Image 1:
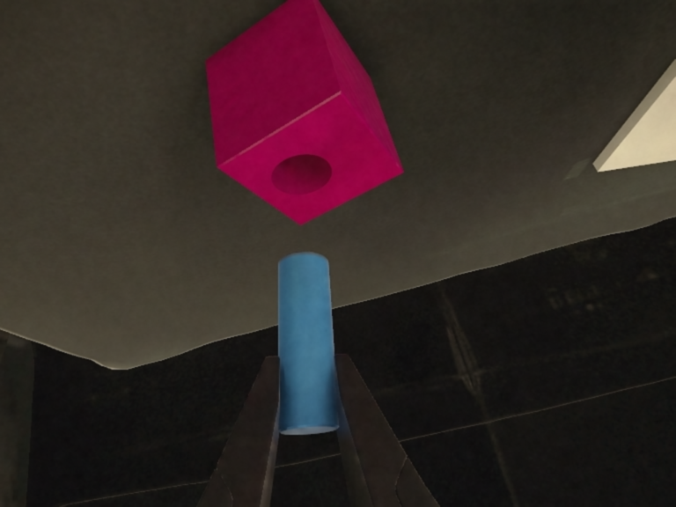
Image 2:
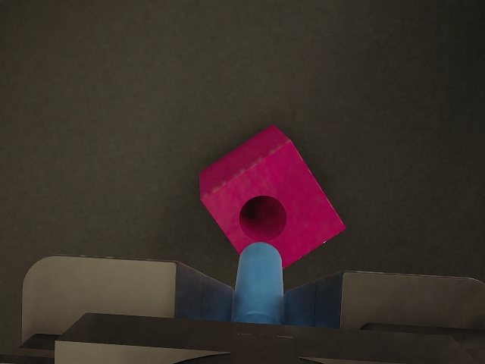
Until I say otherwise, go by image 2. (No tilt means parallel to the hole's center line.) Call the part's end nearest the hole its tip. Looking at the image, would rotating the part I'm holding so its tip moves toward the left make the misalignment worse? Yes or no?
No

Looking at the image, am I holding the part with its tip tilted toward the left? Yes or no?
No

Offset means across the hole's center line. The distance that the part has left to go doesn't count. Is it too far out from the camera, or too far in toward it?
Too far out from the camera, 5.3 mm.

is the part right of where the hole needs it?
no
